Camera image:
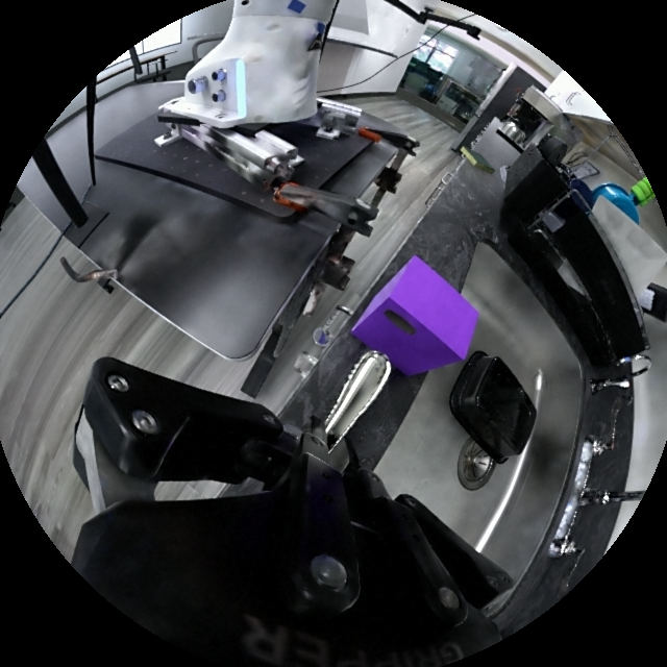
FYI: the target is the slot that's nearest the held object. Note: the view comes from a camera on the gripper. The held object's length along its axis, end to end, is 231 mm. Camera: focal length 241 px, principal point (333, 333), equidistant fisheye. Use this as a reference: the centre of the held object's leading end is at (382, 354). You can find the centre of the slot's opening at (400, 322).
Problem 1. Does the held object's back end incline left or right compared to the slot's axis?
left
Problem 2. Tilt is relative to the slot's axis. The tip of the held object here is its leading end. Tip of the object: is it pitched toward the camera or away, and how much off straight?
Toward, 4°
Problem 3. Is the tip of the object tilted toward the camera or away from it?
toward
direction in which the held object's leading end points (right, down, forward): [0.56, -0.76, 0.32]
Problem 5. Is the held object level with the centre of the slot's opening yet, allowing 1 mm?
no
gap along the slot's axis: 25 mm
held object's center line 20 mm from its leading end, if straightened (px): (365, 382)
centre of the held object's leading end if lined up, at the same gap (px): (381, 354)
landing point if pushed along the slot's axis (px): (400, 322)
